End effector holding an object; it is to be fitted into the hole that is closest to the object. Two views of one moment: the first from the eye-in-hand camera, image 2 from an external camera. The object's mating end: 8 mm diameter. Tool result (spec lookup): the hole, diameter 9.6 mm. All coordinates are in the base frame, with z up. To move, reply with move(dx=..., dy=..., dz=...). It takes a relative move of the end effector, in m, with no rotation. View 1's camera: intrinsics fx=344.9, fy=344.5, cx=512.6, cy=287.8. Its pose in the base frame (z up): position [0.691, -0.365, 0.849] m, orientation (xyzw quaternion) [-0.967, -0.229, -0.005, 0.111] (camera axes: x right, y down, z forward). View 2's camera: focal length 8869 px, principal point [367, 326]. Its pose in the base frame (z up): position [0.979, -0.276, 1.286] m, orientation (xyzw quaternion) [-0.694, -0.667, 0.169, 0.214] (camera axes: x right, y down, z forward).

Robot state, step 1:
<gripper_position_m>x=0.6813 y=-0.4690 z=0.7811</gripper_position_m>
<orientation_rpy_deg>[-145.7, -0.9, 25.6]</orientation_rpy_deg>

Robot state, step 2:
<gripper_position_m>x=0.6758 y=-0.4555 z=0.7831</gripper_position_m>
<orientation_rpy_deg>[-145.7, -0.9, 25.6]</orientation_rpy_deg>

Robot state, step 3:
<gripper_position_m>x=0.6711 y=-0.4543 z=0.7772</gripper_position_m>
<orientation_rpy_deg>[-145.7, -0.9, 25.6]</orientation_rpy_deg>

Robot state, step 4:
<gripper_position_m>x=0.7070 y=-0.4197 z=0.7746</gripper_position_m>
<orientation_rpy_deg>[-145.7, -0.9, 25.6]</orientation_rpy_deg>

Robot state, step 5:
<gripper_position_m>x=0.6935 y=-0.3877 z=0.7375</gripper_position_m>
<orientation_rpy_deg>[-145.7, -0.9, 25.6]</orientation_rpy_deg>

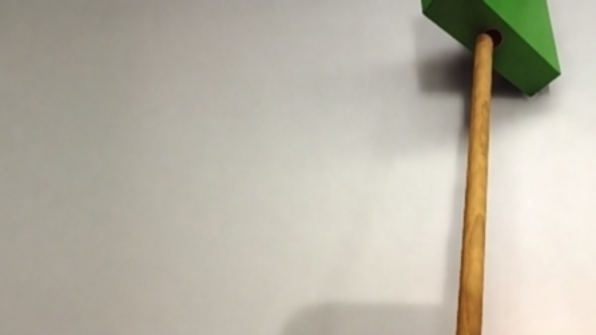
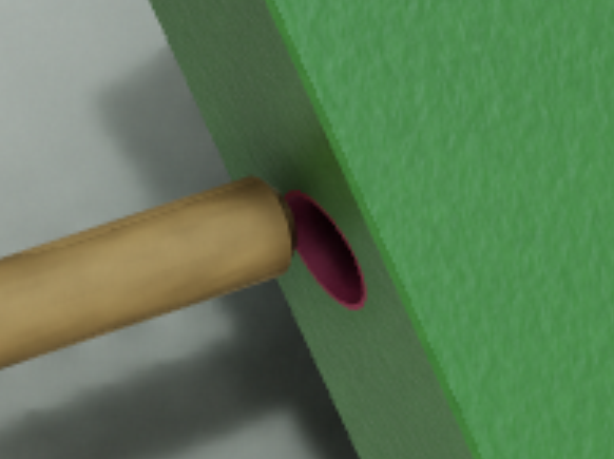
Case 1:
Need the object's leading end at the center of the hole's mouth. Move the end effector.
move(dx=0.0024, dy=0.0034, dz=-0.0005)
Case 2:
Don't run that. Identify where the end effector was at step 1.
x=0.6813 y=-0.4690 z=0.7811
